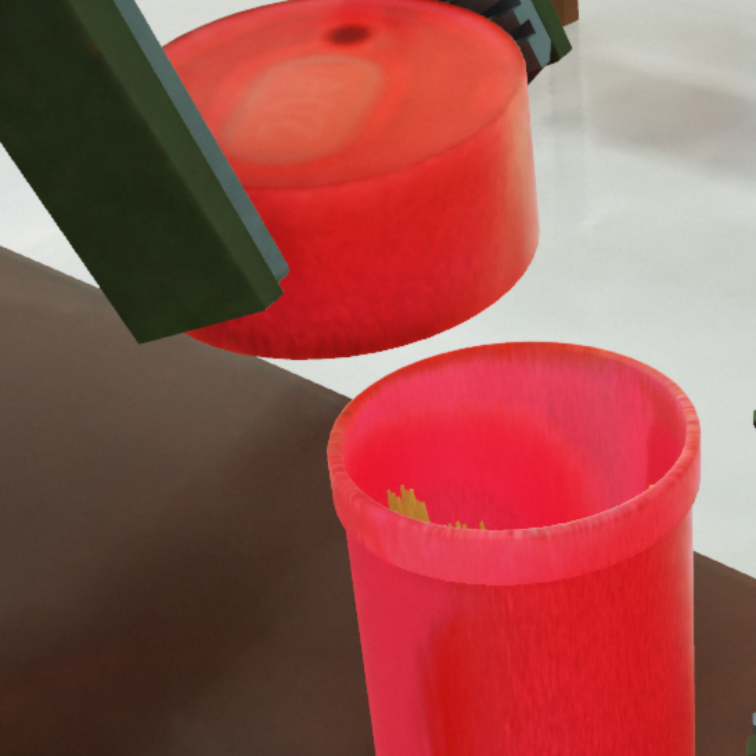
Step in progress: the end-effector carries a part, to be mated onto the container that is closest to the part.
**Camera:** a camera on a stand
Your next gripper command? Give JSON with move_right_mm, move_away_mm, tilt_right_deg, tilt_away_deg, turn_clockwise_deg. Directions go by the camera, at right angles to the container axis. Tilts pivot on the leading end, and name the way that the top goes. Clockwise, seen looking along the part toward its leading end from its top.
{"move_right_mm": 19.5, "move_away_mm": -14.1, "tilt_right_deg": 1, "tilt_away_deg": 7, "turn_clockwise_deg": 0}
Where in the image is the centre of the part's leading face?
(340, 241)
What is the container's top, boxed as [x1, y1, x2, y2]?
[326, 340, 700, 535]
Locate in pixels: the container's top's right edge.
(699, 411)
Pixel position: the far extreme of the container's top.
(496, 340)
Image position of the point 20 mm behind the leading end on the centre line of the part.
(319, 100)
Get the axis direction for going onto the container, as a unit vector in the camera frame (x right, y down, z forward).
[0.09, 0.83, 0.55]
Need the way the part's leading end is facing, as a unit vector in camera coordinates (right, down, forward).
[0.10, 0.76, 0.64]
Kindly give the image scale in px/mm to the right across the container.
7.8
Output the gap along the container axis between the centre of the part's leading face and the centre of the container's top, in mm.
22.1 mm
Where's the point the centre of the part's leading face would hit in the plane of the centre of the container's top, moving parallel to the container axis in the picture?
(358, 390)
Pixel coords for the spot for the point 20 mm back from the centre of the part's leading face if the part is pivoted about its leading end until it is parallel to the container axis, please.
(321, 92)
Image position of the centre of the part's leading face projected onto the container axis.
(500, 274)
